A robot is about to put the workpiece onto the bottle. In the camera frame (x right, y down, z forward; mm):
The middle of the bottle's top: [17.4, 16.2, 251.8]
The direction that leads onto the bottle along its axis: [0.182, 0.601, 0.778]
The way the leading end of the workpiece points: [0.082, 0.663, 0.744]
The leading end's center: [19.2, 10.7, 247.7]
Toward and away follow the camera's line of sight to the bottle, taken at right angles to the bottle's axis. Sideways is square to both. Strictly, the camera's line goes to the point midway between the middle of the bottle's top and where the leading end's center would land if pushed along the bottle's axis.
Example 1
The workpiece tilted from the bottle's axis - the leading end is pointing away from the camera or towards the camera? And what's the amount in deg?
Towards, 3°
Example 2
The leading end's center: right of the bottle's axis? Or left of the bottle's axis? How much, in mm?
Right, 3 mm
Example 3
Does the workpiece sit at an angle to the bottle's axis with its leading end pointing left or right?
Left
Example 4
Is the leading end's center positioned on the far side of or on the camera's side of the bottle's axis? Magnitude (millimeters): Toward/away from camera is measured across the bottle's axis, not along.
Far side, 1 mm
